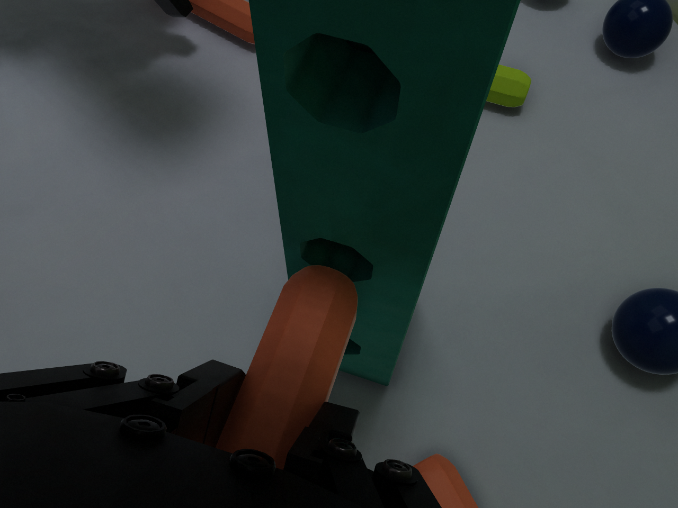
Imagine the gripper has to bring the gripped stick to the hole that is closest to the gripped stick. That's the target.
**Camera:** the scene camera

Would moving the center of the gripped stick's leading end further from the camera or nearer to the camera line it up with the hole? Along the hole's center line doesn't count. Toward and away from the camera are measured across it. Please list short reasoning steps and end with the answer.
Leading end at (329,278), hole at (336,261)
Gap along the axis ≈ 6.6 mm
Pushed straight in, it lands at (337,257)
Its miss has a component of 4.6 px nearer to the camera
Scale that way ≈ 1.73 px/mm
Offset = 4.6 / 1.73 = 2.7 mm
Answer: Further
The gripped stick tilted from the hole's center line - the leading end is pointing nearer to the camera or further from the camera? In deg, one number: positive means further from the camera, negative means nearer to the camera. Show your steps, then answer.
Leading end at (329,278)
30 mm back along its center line: (286,391)
If it were straight, that would be at (286,390)
The difference has a component of 0.1 px further from the camera
At about 1.0 px/mm, that's 0.1 / 1.0 = 0.1 mm
Its back end leans asin(0.1 / 30) = 0° that way
Answer: 0
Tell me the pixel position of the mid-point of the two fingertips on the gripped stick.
(279,417)
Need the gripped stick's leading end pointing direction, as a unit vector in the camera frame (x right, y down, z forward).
[0.32, -0.83, 0.45]
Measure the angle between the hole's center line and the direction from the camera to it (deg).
64
